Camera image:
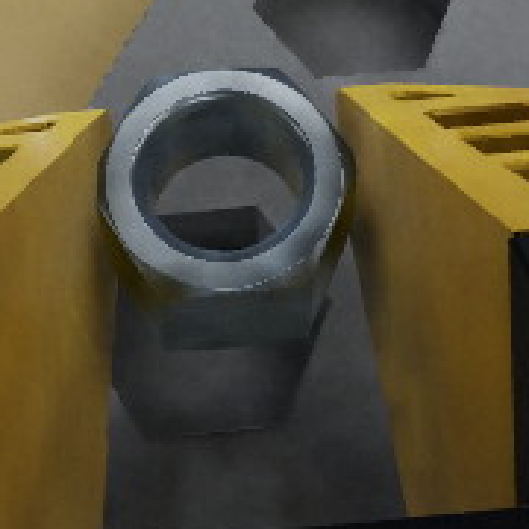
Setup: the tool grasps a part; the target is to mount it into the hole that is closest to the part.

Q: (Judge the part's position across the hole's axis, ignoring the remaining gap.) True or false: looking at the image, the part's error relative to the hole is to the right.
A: True

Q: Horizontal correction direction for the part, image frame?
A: left
